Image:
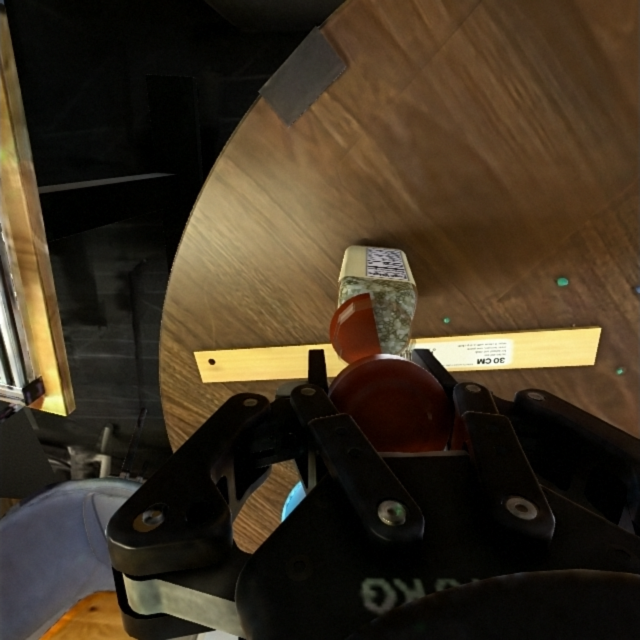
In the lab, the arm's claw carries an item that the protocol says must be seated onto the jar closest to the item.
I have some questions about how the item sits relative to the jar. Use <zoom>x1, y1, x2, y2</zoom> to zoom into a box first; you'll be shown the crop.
<zoom>280, 210, 580, 510</zoom>
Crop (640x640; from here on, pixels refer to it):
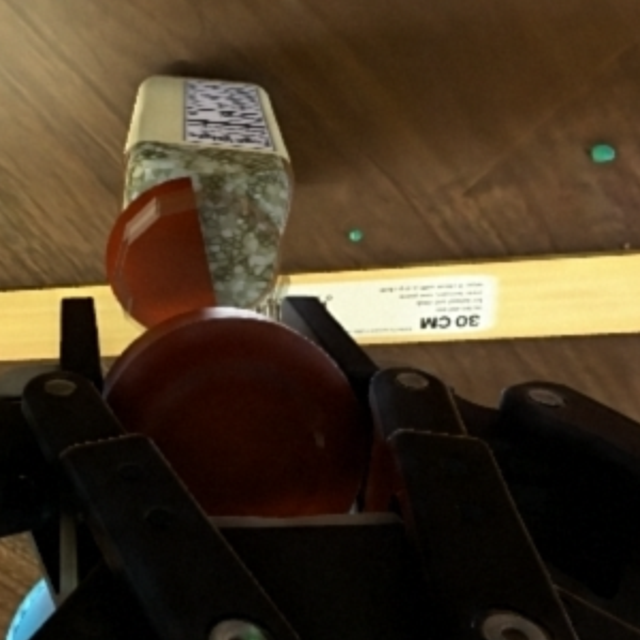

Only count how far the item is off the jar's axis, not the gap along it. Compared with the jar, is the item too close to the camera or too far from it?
Too far

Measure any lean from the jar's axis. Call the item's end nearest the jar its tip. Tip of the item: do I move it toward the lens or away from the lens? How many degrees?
Toward the lens, 21°

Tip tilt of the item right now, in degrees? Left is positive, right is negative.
+10°
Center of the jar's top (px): (200, 282)
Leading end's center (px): (216, 432)
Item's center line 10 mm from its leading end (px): (229, 451)
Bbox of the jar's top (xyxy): [114, 202, 290, 355]
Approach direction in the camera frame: [0.11, -0.42, 0.90]
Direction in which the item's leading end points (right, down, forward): [-0.04, -0.06, 1.00]
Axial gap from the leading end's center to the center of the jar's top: 43 mm
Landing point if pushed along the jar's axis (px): (209, 308)
